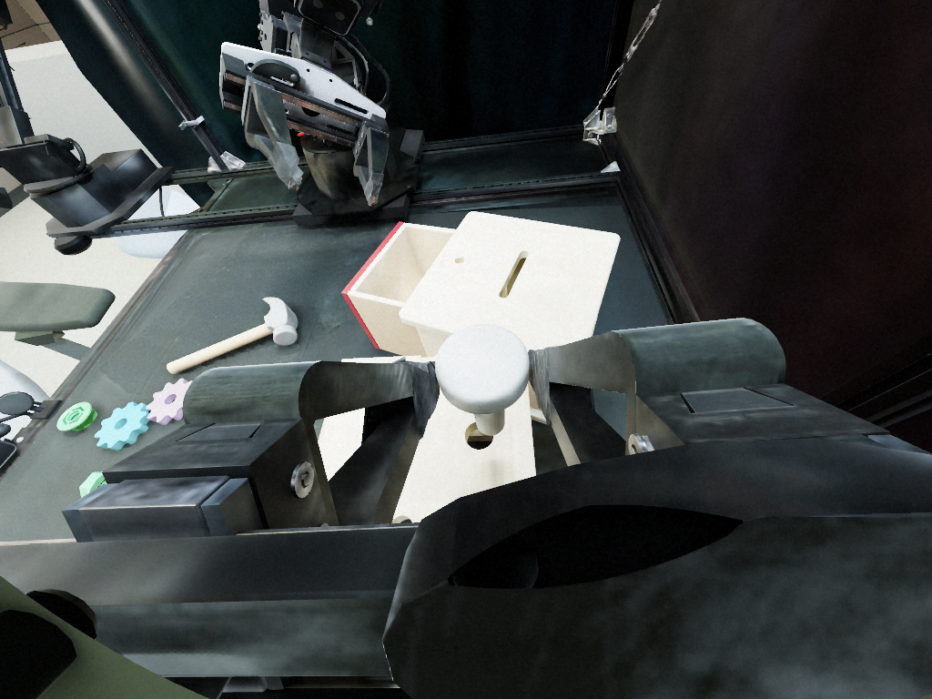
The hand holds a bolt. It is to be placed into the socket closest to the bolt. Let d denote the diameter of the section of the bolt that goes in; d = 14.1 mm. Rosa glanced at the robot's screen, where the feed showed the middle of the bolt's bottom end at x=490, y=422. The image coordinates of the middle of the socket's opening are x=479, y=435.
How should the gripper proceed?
Shift the bolt 7 mm to the left and 6 mm further from the camera. Then push it straight in.

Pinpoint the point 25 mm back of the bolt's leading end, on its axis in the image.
x=487, y=398

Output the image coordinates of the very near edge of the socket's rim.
x=481, y=449

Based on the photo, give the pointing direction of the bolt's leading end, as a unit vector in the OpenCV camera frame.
[0.12, 0.58, 0.81]

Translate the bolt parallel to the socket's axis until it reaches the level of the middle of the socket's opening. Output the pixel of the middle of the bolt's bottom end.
x=493, y=442

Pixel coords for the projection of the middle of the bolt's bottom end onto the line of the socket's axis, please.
x=474, y=414
